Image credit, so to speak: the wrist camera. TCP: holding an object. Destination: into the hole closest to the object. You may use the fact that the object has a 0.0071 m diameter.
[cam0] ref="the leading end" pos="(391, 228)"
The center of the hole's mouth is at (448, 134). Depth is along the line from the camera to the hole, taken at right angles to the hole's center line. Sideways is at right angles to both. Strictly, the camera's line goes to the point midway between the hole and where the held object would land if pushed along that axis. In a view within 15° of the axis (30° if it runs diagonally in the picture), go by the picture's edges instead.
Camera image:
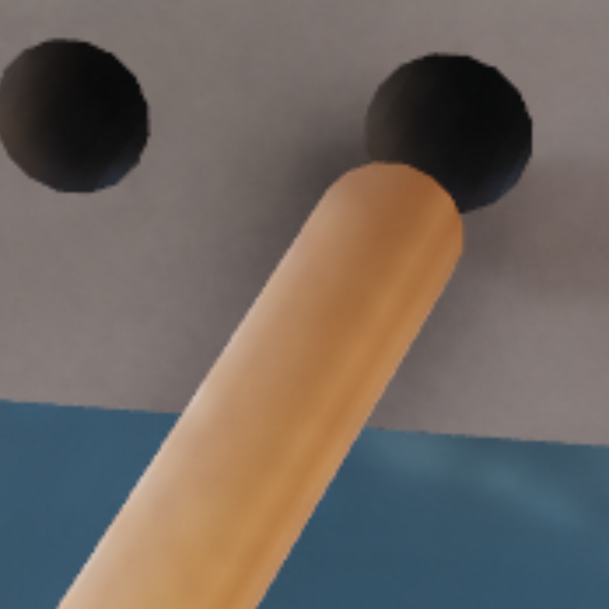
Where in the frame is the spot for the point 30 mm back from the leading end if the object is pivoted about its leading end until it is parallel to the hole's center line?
(217, 523)
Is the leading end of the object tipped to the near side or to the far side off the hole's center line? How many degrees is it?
Near side, 1°
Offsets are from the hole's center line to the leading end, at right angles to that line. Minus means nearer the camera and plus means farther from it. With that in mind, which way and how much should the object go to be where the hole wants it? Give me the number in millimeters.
-4.2 mm
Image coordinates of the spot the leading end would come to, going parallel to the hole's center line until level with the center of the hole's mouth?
(405, 204)
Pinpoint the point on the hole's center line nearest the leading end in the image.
(434, 157)
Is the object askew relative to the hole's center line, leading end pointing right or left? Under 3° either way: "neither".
neither
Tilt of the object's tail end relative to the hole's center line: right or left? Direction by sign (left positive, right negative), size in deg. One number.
0
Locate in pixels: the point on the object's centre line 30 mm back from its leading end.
(209, 525)
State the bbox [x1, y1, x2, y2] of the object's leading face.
[319, 158, 465, 297]
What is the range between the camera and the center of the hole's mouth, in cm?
19.7 cm
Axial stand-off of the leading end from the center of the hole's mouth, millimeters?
2.7 mm
